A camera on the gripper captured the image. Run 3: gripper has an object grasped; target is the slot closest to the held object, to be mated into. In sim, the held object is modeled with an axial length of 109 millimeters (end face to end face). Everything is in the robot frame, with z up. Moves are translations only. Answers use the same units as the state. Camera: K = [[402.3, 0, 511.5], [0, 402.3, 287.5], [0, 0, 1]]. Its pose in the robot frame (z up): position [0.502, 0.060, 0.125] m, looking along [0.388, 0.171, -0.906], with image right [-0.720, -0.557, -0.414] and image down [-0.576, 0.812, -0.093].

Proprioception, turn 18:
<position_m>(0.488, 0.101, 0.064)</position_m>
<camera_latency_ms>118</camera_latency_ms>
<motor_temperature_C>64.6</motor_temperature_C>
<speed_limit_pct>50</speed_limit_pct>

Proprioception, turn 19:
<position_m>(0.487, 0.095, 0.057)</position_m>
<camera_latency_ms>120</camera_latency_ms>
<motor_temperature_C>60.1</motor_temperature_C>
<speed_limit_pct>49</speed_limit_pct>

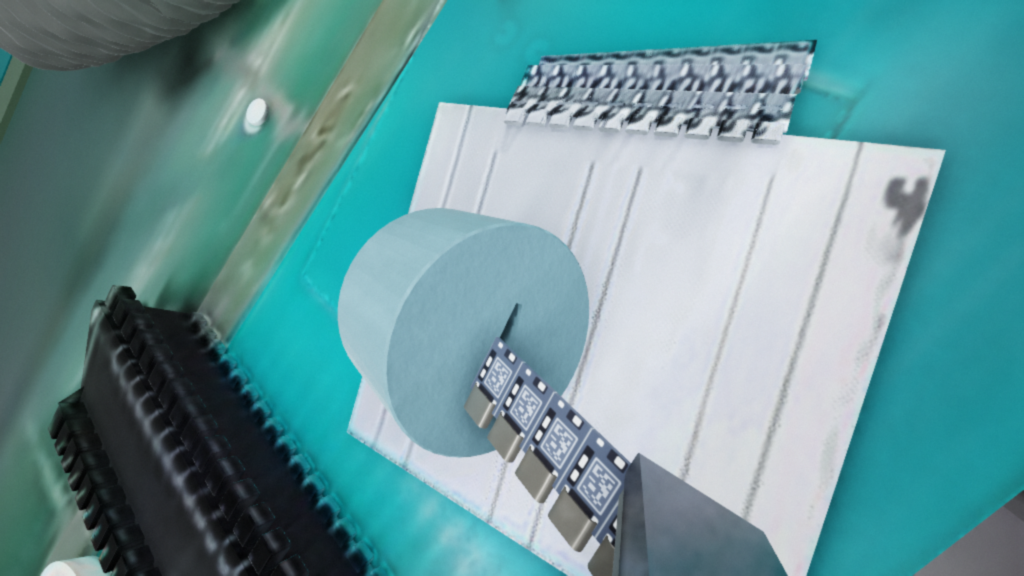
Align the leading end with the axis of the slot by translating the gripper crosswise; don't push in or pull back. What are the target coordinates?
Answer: (0.486, 0.088, 0.050)

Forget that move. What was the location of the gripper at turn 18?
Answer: (0.488, 0.101, 0.064)

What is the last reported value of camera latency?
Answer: 120 ms

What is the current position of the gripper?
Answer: (0.487, 0.095, 0.057)
